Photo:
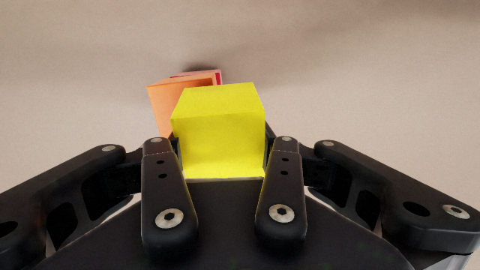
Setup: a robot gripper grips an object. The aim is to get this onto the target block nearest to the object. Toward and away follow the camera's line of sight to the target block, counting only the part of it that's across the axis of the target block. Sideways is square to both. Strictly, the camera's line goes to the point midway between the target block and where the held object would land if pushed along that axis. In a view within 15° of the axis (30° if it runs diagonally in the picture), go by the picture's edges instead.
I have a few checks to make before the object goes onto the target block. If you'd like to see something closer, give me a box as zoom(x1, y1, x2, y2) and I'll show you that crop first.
zoom(100, 0, 350, 250)
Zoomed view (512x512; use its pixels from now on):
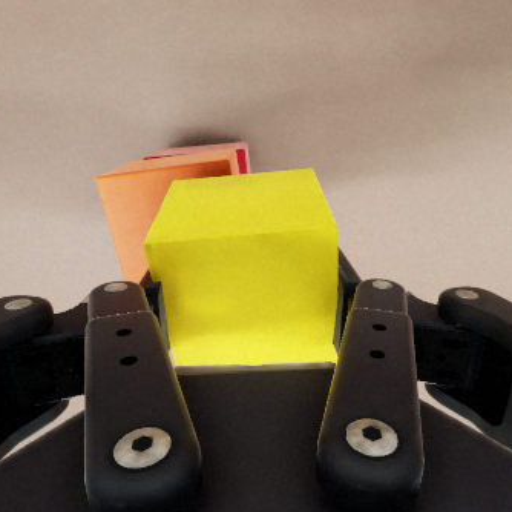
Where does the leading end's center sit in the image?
(250, 237)
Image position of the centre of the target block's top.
(176, 233)
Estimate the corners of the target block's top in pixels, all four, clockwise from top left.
(92, 176), (229, 157), (250, 283), (128, 300)
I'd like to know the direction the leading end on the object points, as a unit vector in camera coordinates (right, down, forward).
[-0.07, -0.52, 0.85]
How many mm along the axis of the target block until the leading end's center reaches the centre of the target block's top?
6.2 mm
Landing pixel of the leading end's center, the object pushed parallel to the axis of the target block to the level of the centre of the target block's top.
(251, 232)
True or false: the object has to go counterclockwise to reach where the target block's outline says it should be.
True.
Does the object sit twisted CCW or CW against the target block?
It sits twisted 3° CW.
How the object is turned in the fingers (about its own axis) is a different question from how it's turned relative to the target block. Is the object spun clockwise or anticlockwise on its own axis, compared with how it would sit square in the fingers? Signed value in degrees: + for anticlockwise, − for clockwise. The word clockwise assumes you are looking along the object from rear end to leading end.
6
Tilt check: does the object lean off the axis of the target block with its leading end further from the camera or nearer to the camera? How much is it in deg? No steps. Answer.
Nearer, 9°
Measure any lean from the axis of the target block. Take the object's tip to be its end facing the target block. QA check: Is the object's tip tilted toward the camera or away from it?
The tip is tilted 9° toward the camera.
